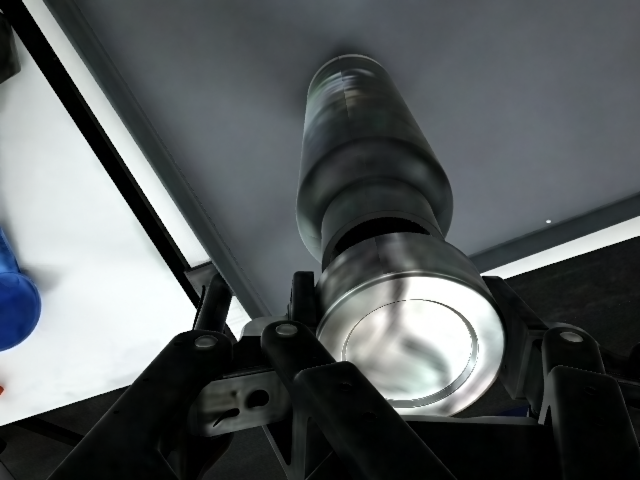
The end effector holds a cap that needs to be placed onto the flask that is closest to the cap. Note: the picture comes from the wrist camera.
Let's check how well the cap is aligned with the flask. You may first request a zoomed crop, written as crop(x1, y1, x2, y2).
crop(220, 140, 560, 480)
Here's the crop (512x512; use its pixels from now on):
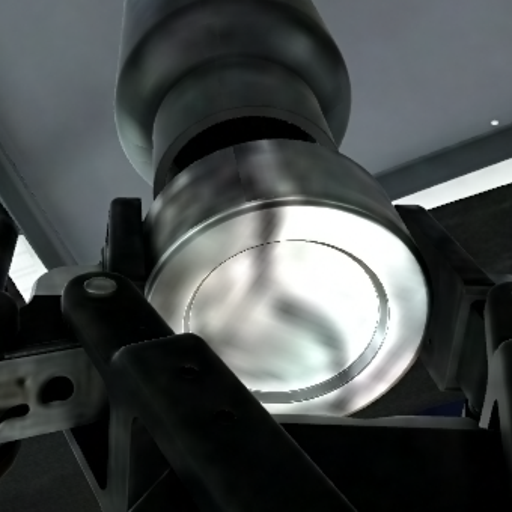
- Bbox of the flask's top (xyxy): [153, 105, 346, 268]
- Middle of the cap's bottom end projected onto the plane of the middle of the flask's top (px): (250, 182)
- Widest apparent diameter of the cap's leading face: 264 px
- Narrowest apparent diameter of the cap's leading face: 216 px
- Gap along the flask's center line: 30 mm
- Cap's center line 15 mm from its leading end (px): (278, 298)
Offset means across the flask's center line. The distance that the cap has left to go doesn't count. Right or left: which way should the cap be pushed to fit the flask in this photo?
It should be pushed to the left.
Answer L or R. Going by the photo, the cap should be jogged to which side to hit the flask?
L
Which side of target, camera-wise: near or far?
Near.
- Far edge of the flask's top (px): (265, 267)
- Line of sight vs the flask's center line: 32.9°
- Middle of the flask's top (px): (249, 191)
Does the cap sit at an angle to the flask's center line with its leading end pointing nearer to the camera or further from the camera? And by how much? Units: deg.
Further, 2.3°
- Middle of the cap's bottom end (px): (266, 255)
